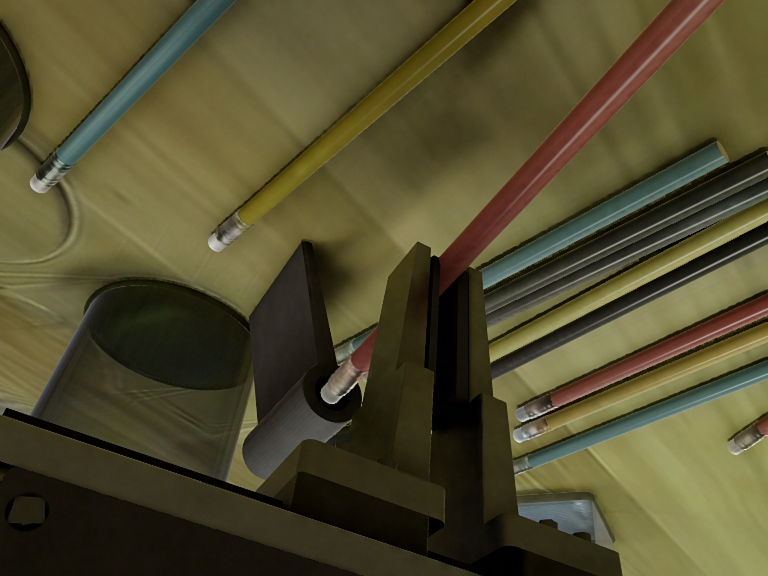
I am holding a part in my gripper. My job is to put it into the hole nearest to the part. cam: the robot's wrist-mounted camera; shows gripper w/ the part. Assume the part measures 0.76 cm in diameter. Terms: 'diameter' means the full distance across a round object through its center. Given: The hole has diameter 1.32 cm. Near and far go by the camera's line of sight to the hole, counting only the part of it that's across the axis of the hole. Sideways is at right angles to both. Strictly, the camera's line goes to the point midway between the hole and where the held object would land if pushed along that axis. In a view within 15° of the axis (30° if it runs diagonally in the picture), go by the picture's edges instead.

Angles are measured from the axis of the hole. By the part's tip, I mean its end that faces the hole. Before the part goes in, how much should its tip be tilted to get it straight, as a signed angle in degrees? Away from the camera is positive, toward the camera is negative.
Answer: +3°
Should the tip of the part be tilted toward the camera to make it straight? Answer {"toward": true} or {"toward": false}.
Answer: {"toward": false}
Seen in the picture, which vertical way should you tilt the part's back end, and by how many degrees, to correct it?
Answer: Down, 2°
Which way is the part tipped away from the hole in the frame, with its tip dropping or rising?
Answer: dropping
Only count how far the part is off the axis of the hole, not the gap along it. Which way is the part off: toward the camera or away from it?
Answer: Toward the camera, 4.3 mm.
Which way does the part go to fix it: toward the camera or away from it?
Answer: Away from the camera, 4.3 mm.
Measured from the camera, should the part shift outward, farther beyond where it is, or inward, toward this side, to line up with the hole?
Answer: Outward
